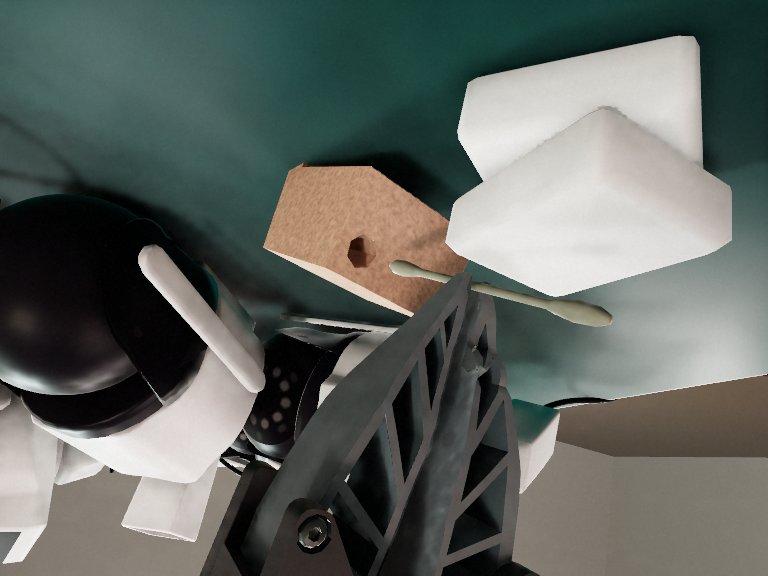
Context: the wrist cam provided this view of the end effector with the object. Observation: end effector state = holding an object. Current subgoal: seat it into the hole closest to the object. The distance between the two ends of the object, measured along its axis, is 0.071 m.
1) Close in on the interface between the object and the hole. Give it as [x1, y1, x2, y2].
[330, 190, 470, 330]
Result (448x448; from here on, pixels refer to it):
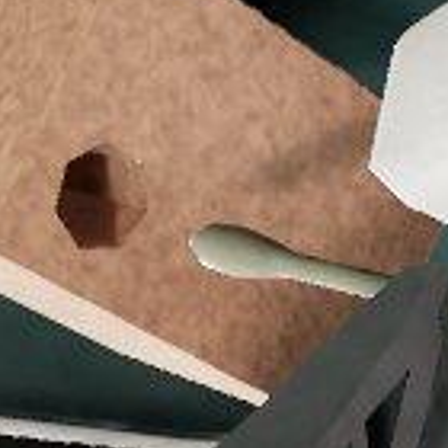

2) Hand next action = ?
Shift the object 5.8 mm to the near side. Then slide it straight in.

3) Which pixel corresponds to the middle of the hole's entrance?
(103, 197)

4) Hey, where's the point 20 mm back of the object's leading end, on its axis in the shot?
(336, 276)

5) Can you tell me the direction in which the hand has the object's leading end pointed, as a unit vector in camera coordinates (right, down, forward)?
[-0.55, -0.18, 0.82]

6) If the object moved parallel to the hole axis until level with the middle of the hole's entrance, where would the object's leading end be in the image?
(148, 228)
